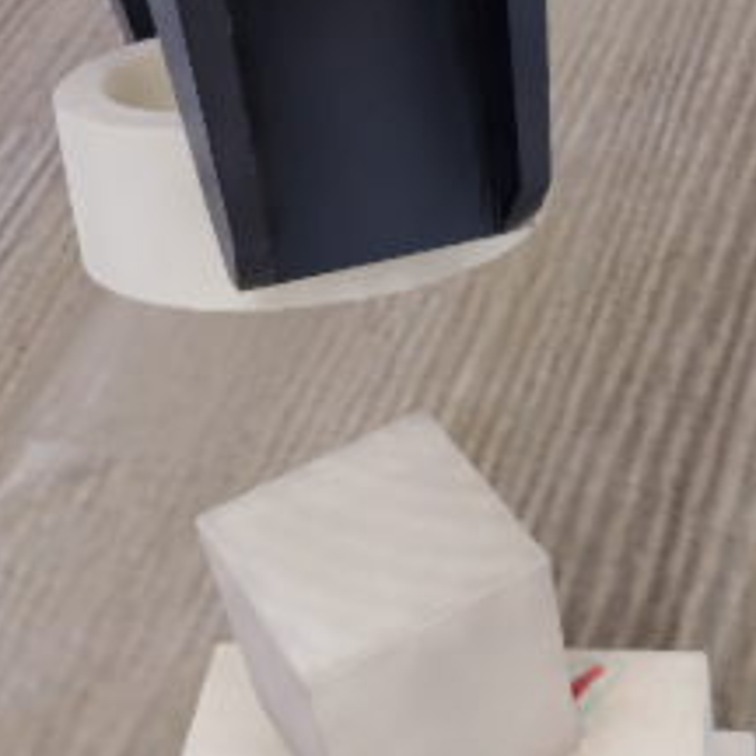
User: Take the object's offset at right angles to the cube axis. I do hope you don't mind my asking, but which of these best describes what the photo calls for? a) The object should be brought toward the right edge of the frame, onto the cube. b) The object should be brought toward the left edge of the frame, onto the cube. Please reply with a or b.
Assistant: b

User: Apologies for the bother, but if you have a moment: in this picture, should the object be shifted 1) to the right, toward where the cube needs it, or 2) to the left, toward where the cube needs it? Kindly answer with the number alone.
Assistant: 2

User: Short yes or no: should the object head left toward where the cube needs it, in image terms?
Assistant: Yes

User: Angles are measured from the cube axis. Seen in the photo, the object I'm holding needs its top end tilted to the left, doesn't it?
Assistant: Yes

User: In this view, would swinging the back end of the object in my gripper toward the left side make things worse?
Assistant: No

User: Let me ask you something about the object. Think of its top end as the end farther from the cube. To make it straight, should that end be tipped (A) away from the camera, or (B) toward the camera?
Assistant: B

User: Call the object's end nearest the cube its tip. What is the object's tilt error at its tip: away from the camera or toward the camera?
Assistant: The tip is off by 17° toward the camera.
